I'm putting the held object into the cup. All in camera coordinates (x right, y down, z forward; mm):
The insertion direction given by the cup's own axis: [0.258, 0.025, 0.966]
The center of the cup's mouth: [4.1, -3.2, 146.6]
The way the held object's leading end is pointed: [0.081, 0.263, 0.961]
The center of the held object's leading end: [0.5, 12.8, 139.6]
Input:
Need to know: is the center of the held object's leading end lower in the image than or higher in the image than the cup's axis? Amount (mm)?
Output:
16 mm lower

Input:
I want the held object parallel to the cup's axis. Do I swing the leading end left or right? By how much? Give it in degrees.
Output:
10° right

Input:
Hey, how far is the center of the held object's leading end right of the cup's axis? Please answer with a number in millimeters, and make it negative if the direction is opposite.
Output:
-2

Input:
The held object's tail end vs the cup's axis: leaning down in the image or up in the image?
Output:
Up
